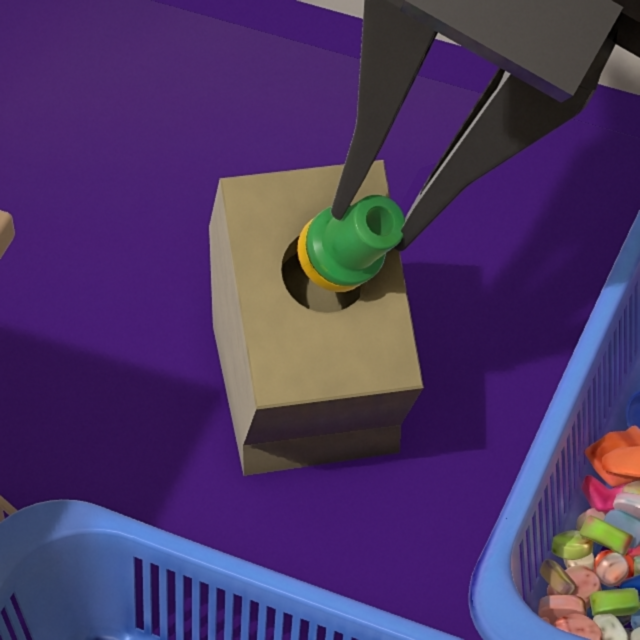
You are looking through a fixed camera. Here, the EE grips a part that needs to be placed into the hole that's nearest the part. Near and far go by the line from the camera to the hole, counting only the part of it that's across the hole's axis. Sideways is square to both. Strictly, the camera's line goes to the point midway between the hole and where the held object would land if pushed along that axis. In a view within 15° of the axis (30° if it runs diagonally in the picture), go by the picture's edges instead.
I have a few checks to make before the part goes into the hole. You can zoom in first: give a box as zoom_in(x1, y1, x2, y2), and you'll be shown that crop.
zoom_in(220, 140, 430, 350)
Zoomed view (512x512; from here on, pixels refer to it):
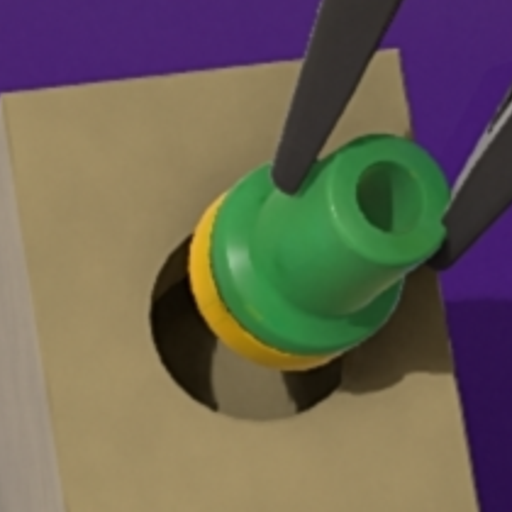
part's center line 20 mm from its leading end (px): (349, 226)
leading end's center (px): (278, 276)
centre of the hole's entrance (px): (256, 317)
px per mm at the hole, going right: 8.7
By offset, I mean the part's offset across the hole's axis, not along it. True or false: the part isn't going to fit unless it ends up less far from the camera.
True
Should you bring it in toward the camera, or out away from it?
In toward the camera
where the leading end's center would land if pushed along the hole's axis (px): (273, 288)
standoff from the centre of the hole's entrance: 4.6 mm
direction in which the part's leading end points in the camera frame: [-0.39, 0.25, 0.89]
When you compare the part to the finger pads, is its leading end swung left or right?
left
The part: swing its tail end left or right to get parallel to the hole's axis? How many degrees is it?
15° left
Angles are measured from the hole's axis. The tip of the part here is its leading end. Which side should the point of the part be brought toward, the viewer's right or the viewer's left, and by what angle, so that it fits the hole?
The viewer's right, 15°
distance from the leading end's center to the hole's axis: 4.0 mm
